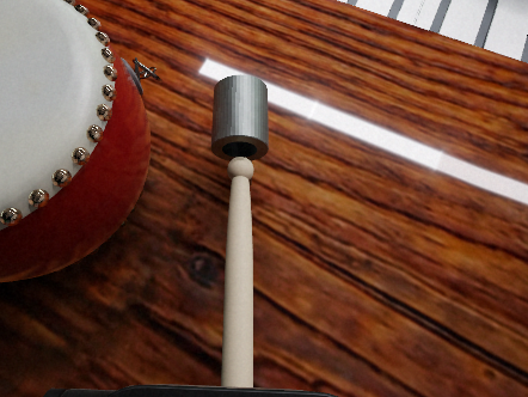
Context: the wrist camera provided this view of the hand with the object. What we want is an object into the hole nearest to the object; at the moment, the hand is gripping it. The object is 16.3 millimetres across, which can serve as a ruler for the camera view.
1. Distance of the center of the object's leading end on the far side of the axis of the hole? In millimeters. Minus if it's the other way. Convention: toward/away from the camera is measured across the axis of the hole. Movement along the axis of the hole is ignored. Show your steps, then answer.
Leading end at (240, 158), hole at (239, 149)
Gap along the axis ≈ 4.7 mm
Pushed straight in, it lands at (240, 151)
Its miss has a component of 1.8 px away from the camera
Scale that way ≈ 0.72 px/mm
Offset = 1.8 / 0.72 = 2.5 mm
Answer: 2.5

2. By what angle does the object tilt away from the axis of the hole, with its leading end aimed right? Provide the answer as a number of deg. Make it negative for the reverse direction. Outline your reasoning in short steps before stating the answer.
Leading end at (240, 158)
50 mm back along its center line: (239, 236)
If it were straight, that would be at (239, 238)
The difference has a component of 0.3 px right
At about 1.78 px/mm, that's 0.3 / 1.78 = 0.2 mm
Its back end leans asin(0.2 / 50) = 0° that way
Answer: 0

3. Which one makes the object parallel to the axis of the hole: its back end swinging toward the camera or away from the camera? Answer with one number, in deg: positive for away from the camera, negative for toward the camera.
5

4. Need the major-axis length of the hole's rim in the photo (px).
35

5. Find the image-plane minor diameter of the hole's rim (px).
16

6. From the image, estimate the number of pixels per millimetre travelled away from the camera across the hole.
0.7

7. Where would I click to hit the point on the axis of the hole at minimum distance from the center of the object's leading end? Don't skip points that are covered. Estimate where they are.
(239, 156)
